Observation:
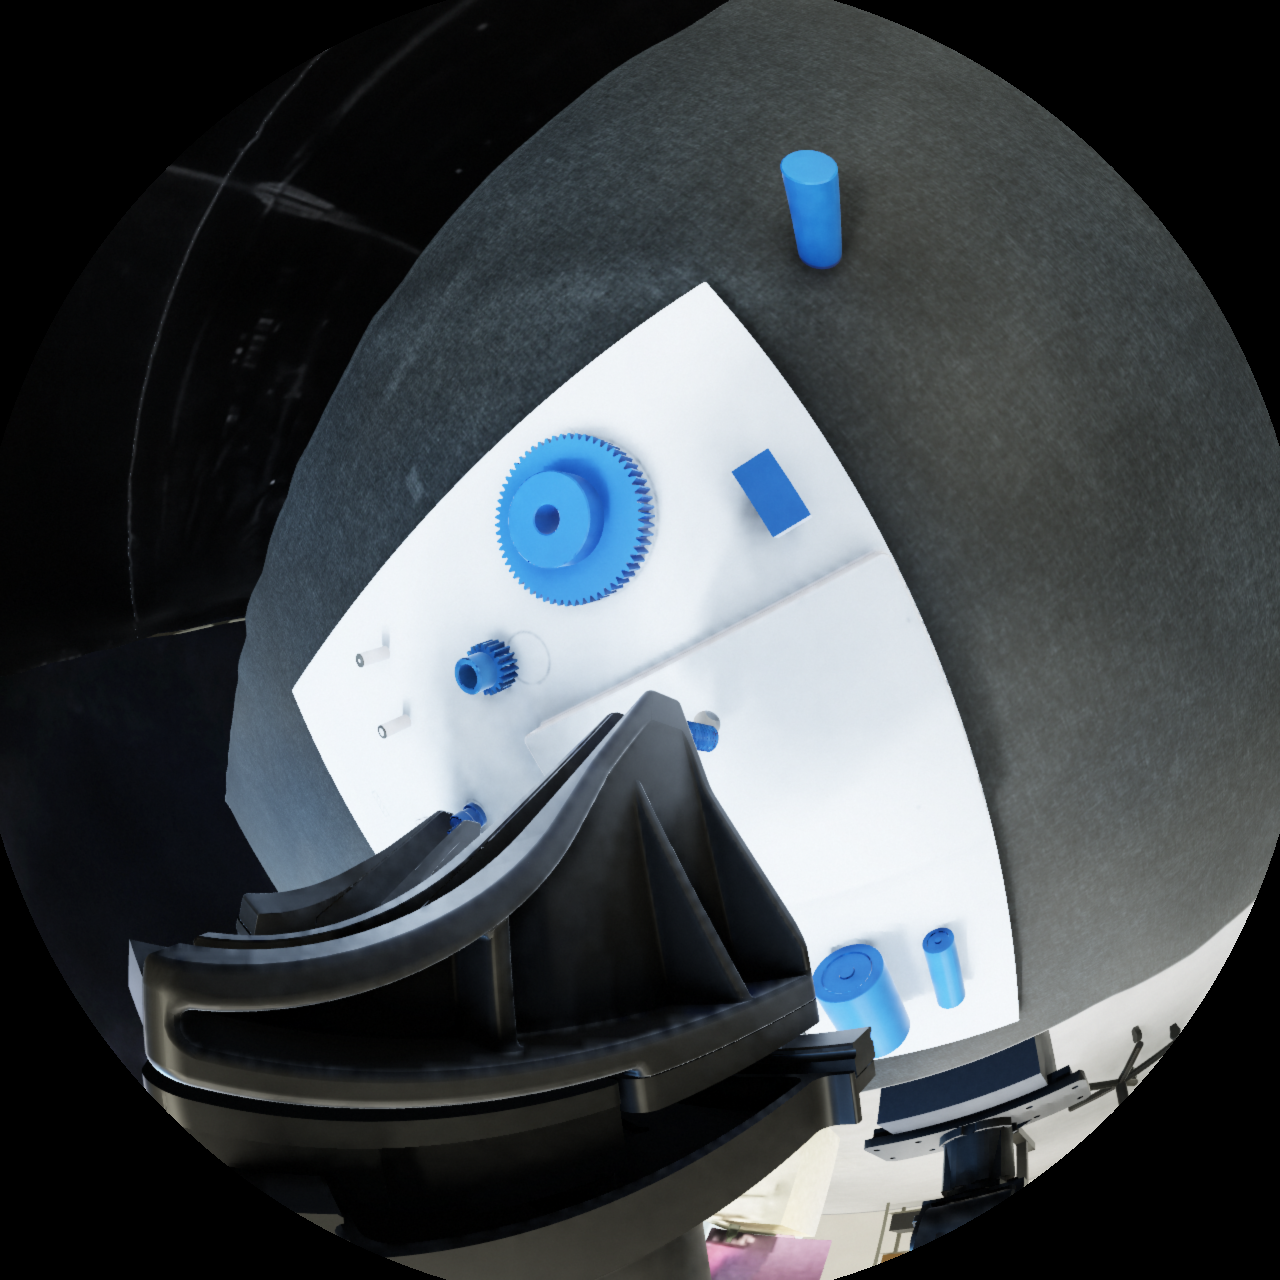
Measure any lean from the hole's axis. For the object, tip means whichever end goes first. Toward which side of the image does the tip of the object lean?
Right
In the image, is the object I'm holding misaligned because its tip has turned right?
Yes
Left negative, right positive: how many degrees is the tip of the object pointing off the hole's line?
29°
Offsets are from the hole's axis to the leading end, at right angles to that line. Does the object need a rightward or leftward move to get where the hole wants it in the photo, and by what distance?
Leftward, 3.3 mm
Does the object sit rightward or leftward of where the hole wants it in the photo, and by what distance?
Rightward, 3.3 mm
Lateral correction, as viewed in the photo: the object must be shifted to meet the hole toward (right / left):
Left
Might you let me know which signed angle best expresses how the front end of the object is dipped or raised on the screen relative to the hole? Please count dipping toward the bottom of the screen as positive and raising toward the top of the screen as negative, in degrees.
+23°
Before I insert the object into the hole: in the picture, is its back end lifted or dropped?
Lifted
